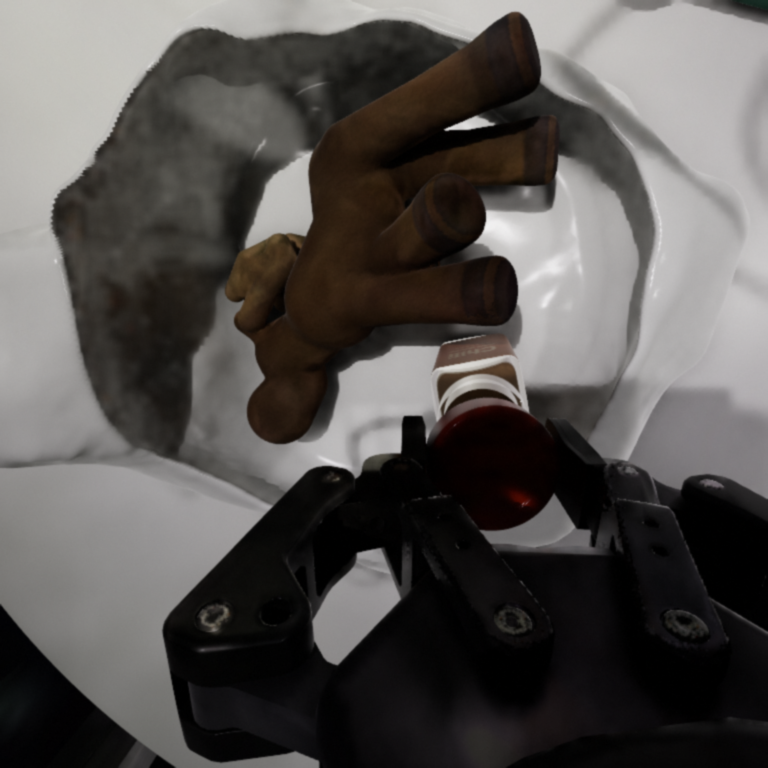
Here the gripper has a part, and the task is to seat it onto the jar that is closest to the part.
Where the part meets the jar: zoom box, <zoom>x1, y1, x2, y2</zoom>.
<zoom>390, 350, 580, 540</zoom>
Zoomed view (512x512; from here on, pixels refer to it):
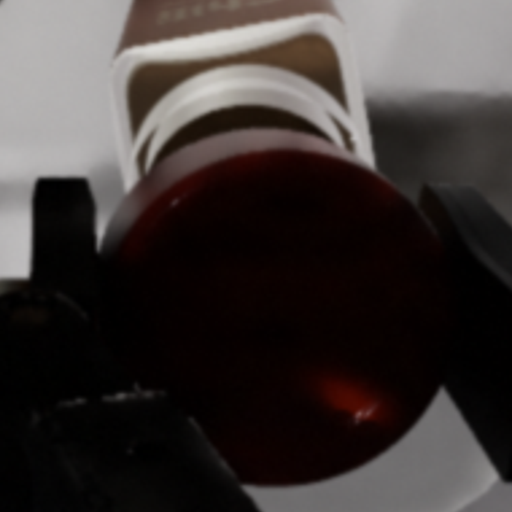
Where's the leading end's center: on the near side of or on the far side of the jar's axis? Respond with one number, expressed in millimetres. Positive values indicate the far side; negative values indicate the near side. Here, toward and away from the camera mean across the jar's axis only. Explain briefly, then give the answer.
Leading end at (257, 287), jar at (248, 205)
Gap along the axis ≈ 26.8 mm
Pushed straight on, it lands at (251, 216)
Its miss has a component of 12.0 px to the far side
Scale that way ≈ 6.04 px/mm
Offset = 12.0 / 6.04 = 2.0 mm
Answer: +2.0
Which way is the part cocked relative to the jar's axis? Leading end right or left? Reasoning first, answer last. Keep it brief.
Leading end at (257, 287)
10 mm back along its center line: (271, 312)
If it were straight, that would be at (259, 320)
The difference has a component of 12.7 px right
At about 8.08 px/mm, that's 12.7 / 8.08 = 1.6 mm
Its tail end leans asin(1.6 / 10) = 9° that way, so its leading end points left
Answer: left
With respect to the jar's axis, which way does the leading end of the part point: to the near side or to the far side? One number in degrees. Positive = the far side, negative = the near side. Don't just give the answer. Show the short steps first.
Leading end at (257, 287)
10 mm back along its center line: (271, 312)
If it were straight, that would be at (259, 320)
The difference has a component of 7.2 px to the near side
At about 7.27 px/mm, that's 7.2 / 7.27 = 1.0 mm
Its tail end leans asin(1.0 / 10) = 6° that way, so its leading end points to the far side
Answer: +6
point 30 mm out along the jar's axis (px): (254, 283)
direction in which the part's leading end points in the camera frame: [0.04, -0.15, 0.99]
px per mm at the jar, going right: 6.6
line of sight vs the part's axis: 20°
